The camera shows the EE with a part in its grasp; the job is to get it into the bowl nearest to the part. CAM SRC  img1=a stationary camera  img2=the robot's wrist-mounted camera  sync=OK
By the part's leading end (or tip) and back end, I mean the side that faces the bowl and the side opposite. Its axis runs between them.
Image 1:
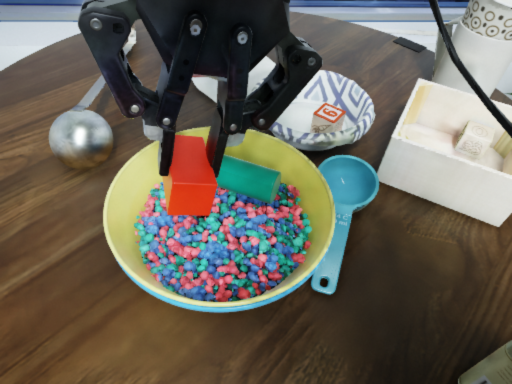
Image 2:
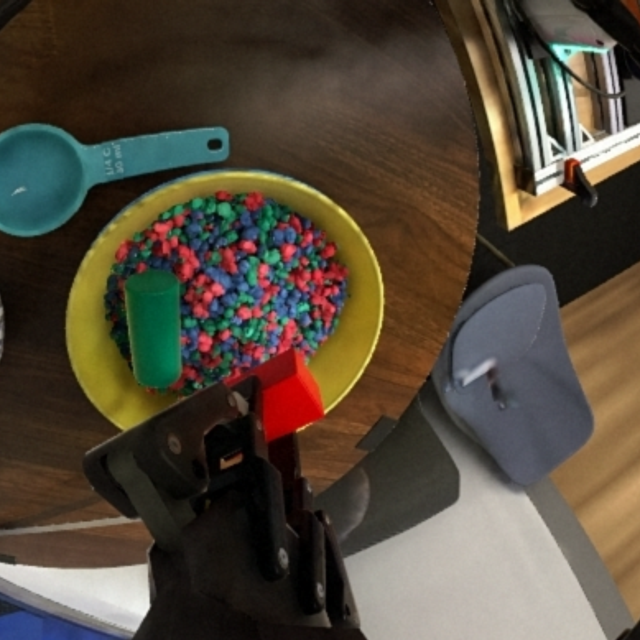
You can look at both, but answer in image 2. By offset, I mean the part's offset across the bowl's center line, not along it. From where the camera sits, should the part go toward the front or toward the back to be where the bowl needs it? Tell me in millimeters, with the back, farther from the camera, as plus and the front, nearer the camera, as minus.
-28.6 mm
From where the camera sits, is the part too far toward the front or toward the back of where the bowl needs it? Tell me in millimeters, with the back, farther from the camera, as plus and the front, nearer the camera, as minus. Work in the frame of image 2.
+28.6 mm
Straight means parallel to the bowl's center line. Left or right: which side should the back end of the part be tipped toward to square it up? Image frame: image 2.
Right
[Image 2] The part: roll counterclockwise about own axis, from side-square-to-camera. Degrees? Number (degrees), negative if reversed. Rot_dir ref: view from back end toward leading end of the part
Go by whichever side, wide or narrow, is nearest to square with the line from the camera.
33
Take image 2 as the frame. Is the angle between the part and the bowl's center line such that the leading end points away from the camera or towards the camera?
away
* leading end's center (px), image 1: (183, 188)
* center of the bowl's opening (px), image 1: (223, 199)
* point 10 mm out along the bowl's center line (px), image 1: (222, 191)
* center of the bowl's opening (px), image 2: (234, 339)
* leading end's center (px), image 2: (259, 391)
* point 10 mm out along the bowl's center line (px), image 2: (237, 349)
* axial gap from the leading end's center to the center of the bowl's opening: 13.6 mm
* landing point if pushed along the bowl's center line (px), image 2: (254, 375)
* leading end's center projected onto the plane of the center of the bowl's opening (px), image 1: (185, 200)
